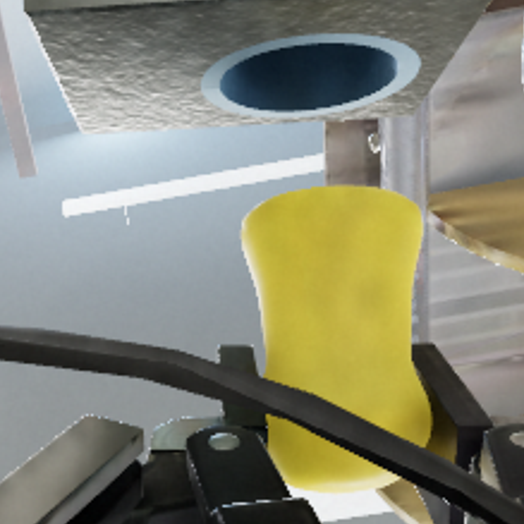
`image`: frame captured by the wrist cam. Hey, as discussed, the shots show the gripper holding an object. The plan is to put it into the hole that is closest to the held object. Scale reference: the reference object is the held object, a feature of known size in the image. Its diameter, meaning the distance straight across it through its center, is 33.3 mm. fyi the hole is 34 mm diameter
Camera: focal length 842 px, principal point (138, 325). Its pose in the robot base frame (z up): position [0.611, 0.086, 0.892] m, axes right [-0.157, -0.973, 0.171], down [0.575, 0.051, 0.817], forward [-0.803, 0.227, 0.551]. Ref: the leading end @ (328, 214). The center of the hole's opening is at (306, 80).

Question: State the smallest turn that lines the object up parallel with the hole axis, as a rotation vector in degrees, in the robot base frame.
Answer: [0, -7, 0]

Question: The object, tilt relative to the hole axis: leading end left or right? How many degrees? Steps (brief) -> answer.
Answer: Leading end at (328, 214)
50 mm back along its center line: (341, 482)
If it were straight, that would be at (342, 481)
The difference has a component of 1.3 px left
At about 5.69 px/mm, that's 1.3 / 5.69 = 0.2 mm
Its back end leans asin(0.2 / 50) = 0° that way
Answer: 0°

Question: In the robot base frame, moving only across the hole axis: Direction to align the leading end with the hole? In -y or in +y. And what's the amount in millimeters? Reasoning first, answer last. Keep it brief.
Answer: Move right ≈ -2.7 mm, along [-0.01, -1.00, 0.01]
Move away from the camera ≈ -0.3 mm, along [-0.76, 0.01, 0.65]
y: -2.7 × -1.0 + -0.3 × 0.01 = 2.7 mm
Answer: +y, 2.7 mm

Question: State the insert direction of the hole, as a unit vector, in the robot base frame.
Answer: [-0.65, 0.00, -0.76]

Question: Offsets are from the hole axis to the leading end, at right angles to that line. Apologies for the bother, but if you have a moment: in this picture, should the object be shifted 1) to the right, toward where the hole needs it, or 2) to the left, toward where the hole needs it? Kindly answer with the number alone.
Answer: 2

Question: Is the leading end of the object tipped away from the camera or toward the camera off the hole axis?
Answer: Away

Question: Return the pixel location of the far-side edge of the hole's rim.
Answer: (309, 110)

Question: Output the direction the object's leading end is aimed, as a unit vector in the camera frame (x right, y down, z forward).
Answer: [0.00, -0.98, 0.21]

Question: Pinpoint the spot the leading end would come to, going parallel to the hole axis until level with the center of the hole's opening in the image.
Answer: (321, 79)
